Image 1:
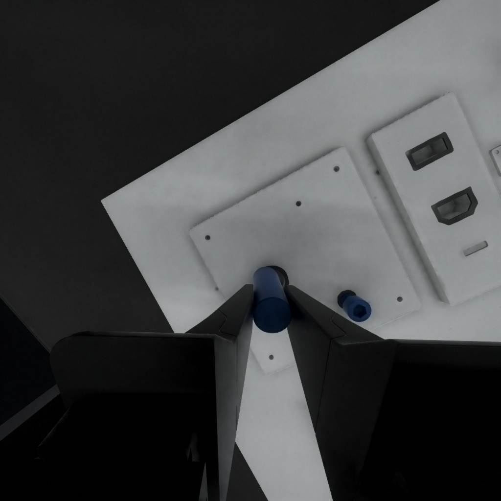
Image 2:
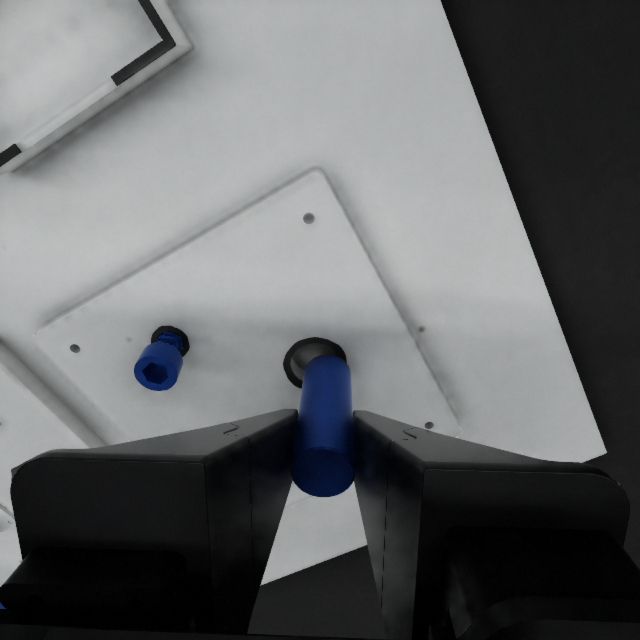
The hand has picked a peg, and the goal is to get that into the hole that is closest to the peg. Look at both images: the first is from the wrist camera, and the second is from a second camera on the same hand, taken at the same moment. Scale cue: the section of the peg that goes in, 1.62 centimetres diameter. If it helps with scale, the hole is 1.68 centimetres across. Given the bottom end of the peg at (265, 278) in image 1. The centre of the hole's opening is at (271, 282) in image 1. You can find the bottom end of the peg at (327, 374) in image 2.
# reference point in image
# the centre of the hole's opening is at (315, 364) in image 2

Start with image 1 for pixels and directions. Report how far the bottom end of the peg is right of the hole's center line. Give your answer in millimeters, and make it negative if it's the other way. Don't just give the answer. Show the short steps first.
Leading end at (265, 278), hole at (271, 282)
Gap along the axis ≈ 2.1 mm
Pushed straight in, it lands at (265, 277)
Its miss has a component of 6.3 px left
Scale that way ≈ 1.55 px/mm
Offset = 6.3 / 1.55 = 4.1 mm
Final answer: -4.1
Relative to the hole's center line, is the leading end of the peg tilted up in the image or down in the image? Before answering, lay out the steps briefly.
Leading end at (265, 278)
30 mm back along its center line: (268, 296)
If it were straight, that would be at (265, 292)
The difference has a component of 4.6 px down in the image
At about 1.95 px/mm, that's 4.6 / 1.95 = 2.4 mm
Its back end leans asin(2.4 / 30) = 5° that way, so its leading end points up in the image
Final answer: Up
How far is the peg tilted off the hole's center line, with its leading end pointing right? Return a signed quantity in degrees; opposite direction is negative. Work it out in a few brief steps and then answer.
Leading end at (265, 278)
30 mm back along its center line: (268, 296)
If it were straight, that would be at (265, 292)
The difference has a component of 3.4 px right
At about 2.0 px/mm, that's 3.4 / 2.0 = 1.7 mm
Its back end leans asin(1.7 / 30) = 3° that way, so its leading end points left
Final answer: -3
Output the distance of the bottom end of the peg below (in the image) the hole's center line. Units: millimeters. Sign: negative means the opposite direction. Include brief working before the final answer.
Leading end at (265, 278), hole at (271, 282)
Gap along the axis ≈ 2.1 mm
Pushed straight in, it lands at (265, 277)
Its miss has a component of 4.3 px up in the image
Scale that way ≈ 1.52 px/mm
Offset = 4.3 / 1.52 = 2.8 mm
Final answer: -2.8
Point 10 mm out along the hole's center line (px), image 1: (272, 286)
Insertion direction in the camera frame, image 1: [0.07, -0.10, 0.99]
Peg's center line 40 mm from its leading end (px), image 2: (324, 449)
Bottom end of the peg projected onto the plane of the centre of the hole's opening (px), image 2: (327, 371)
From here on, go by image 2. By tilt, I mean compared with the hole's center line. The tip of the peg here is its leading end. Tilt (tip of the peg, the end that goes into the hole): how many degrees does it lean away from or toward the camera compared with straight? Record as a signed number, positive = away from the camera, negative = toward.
5°
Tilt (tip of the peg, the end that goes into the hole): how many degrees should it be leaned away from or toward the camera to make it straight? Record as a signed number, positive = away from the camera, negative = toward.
-5°
